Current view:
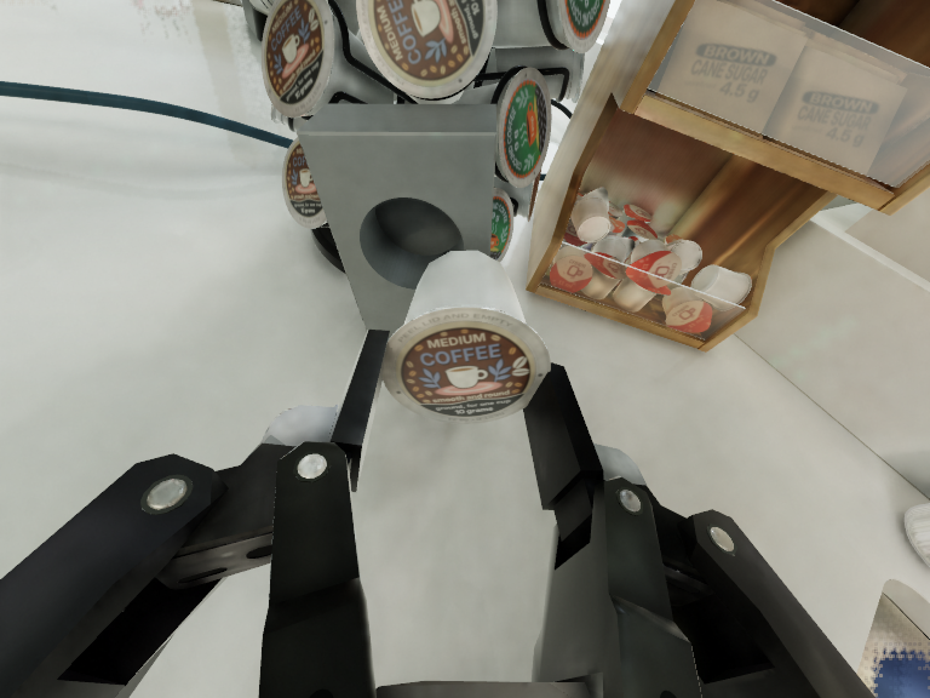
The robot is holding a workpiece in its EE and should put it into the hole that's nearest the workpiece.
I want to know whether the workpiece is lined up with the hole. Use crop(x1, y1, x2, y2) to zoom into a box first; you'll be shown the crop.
crop(270, 110, 630, 470)
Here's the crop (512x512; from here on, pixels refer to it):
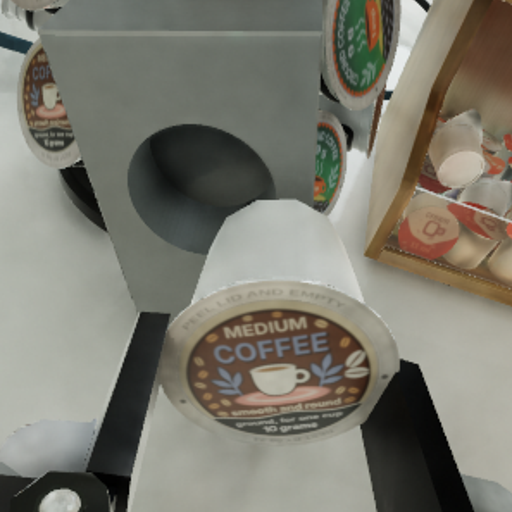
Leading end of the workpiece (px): (277, 258)
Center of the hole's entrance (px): (202, 197)
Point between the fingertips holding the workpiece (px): (274, 361)
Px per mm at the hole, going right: 3.4
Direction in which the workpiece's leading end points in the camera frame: [0.00, -0.68, 0.73]
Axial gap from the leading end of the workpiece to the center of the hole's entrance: 19.1 mm
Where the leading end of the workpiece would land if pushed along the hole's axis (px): (280, 217)
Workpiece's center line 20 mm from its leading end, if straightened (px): (273, 309)

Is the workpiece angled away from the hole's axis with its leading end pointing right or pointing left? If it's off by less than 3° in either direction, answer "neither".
neither

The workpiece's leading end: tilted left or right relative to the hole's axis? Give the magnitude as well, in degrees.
2° left

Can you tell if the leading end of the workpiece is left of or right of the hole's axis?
Right

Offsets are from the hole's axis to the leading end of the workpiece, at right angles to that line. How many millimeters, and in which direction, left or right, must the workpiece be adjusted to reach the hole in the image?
24.2 mm, left

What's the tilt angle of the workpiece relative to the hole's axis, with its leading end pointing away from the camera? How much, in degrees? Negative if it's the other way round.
8

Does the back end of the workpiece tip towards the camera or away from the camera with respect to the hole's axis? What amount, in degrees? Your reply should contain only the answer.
8° towards
